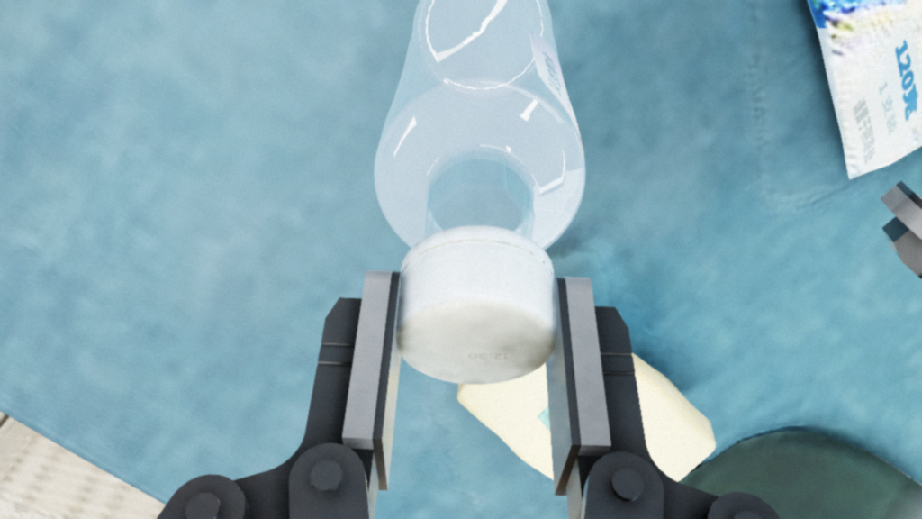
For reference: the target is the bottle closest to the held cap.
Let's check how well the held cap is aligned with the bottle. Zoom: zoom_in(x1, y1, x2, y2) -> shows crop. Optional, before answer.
zoom_in(370, 100, 640, 370)
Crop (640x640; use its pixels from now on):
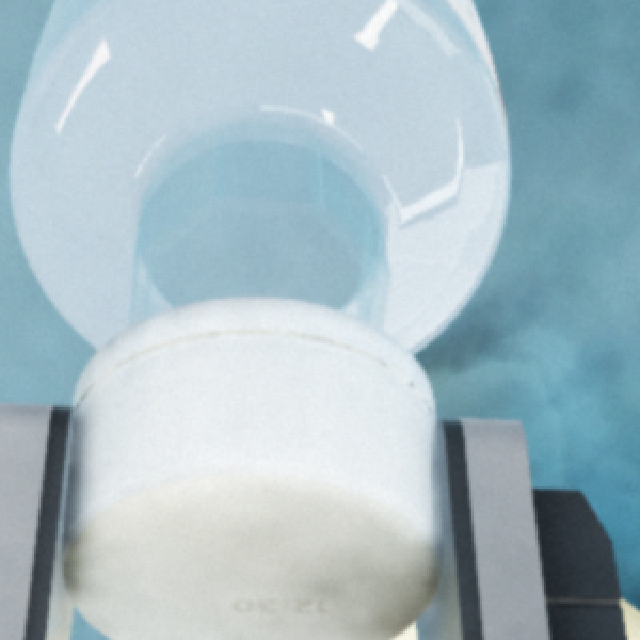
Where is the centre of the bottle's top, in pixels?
(257, 314)
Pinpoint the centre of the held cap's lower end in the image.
(253, 412)
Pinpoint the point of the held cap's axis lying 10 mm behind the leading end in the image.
(252, 507)
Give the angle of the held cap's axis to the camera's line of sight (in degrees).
53
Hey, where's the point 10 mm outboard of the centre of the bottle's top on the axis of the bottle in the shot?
(257, 367)
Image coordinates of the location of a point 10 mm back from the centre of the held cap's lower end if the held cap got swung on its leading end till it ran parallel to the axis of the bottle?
(252, 476)
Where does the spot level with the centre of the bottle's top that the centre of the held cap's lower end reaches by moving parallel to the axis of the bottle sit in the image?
(253, 308)
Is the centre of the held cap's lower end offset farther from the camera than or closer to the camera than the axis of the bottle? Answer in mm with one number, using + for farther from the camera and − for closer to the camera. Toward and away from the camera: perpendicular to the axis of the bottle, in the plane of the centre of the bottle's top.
-0.7
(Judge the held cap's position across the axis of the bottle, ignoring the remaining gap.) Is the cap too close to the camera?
Yes.
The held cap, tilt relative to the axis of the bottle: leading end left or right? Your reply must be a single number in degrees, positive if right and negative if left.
0
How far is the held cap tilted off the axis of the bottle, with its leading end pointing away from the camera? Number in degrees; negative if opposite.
-21
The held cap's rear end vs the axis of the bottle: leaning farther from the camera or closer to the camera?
farther
